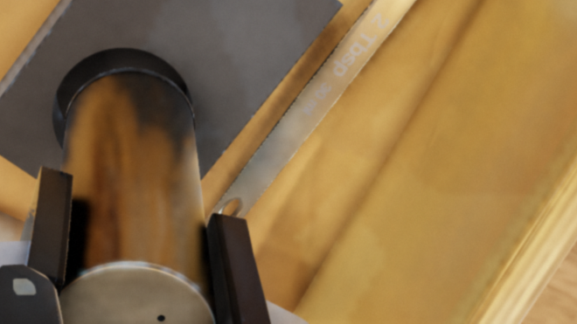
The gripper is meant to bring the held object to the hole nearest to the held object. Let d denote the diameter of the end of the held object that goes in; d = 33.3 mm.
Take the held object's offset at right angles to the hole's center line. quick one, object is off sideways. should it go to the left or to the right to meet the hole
to the left
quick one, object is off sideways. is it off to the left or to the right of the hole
to the right
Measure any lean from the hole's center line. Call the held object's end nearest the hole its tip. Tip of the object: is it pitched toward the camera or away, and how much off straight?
Toward, 10°
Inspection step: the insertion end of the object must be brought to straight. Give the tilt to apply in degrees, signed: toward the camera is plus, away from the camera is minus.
-10°
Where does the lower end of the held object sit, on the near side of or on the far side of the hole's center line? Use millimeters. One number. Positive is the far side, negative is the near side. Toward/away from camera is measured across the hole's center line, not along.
-3.0
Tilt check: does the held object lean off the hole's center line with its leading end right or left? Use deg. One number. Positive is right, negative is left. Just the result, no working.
1
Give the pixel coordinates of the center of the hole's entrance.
(122, 116)
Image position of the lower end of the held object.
(129, 125)
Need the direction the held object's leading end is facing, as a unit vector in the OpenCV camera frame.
[-0.02, -0.43, 0.90]
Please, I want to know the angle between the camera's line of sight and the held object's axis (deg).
29 degrees
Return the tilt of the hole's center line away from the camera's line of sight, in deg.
18 degrees
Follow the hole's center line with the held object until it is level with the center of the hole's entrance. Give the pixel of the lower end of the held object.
(128, 105)
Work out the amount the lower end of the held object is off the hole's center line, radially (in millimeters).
3.4 mm
